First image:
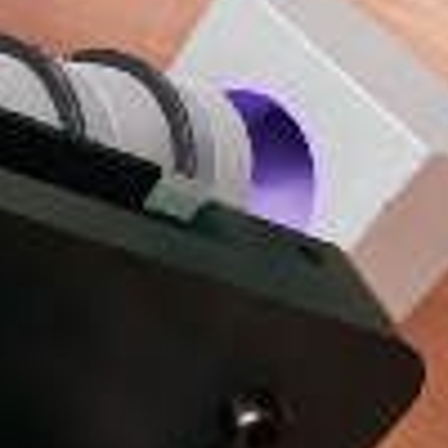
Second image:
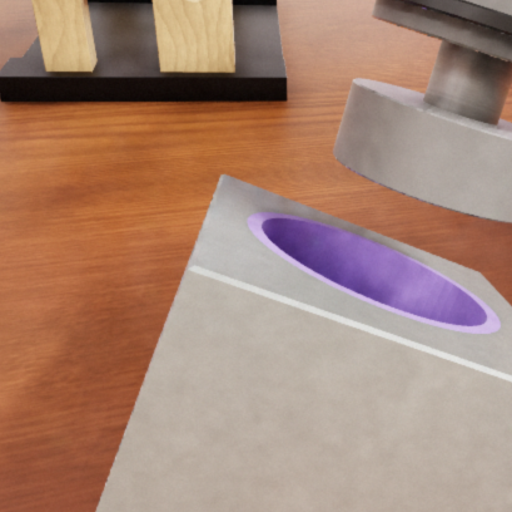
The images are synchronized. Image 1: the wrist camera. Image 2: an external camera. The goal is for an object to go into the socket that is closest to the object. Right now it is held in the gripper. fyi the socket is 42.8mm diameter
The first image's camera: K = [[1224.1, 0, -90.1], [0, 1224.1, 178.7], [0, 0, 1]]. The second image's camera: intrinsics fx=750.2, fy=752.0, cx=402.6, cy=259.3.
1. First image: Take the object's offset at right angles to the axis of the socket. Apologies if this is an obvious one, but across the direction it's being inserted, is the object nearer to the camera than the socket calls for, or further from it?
further
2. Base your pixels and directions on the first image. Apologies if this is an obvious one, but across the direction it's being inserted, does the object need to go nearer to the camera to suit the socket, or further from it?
nearer
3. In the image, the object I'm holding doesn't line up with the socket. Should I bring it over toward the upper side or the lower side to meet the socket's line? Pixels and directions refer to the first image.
lower
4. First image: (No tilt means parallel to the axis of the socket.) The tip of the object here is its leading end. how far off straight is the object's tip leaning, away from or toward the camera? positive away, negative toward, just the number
+8°
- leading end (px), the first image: [173, 164]
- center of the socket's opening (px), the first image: [231, 187]
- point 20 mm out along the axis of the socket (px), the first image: [169, 183]
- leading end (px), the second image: [436, 184]
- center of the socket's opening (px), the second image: [376, 268]
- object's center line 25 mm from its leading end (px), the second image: [484, 37]
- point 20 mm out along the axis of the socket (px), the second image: [421, 164]
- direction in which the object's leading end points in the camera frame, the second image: [-0.30, 0.91, 0.28]
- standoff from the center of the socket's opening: 18 mm
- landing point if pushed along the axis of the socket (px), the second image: [395, 278]
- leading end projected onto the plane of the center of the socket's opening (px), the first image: [228, 168]
